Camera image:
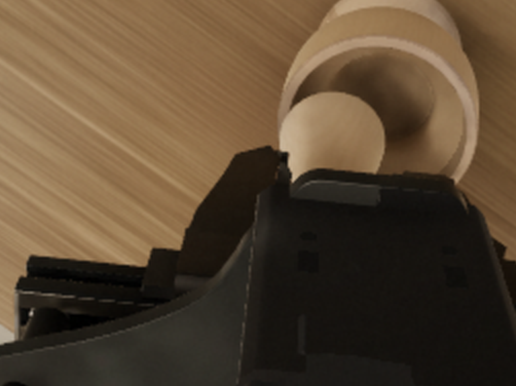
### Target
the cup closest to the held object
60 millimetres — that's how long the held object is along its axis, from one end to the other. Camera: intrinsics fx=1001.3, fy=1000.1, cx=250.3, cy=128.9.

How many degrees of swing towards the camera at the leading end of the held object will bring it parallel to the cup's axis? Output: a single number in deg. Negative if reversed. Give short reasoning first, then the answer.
Leading end at (332, 141)
10 mm back along its center line: (332, 157)
If it were straight, that would be at (328, 158)
The difference has a component of 2.5 px nearer to the camera
At about 3.96 px/mm, that's 2.5 / 3.96 = 0.6 mm
Its back end leans asin(0.6 / 10) = 3° that way, so its leading end points further from the camera
So: 3
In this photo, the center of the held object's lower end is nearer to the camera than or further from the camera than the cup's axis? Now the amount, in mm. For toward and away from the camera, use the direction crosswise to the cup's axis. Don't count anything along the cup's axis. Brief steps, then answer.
Leading end at (332, 141), cup at (375, 130)
Gap along the axis ≈ 3.6 mm
Pushed straight in, it lands at (333, 135)
Its miss has a component of 11.8 px further from the camera
Scale that way ≈ 3.82 px/mm
Offset = 11.8 / 3.82 = 3.1 mm
So: 3.1 mm further
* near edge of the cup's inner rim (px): (391, 47)
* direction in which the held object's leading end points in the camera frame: [0.07, -0.35, 0.93]
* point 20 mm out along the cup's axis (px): (370, 166)
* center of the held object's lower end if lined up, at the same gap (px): (374, 136)
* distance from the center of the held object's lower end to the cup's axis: 10.2 mm
